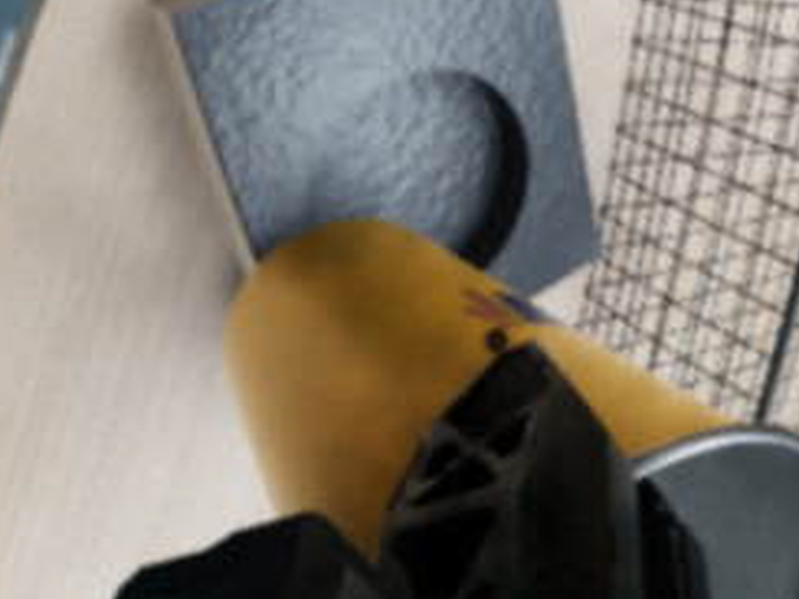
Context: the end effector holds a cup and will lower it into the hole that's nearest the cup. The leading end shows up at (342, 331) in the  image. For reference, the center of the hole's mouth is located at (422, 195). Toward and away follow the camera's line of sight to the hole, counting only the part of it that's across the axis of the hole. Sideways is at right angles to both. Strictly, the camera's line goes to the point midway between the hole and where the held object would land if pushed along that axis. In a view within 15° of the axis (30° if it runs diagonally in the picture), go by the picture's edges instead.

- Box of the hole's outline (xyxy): [302, 69, 529, 313]
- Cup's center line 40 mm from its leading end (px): (417, 423)
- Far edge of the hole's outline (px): (492, 262)
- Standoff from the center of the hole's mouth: 0.38 cm
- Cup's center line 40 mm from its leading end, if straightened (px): (431, 420)
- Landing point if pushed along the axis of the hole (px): (335, 323)
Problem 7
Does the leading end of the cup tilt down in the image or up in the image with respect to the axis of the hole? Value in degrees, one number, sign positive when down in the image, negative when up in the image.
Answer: -3
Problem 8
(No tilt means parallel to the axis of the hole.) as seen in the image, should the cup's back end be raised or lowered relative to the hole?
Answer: it should be raised.
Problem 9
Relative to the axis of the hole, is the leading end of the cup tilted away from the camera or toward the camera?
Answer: Away
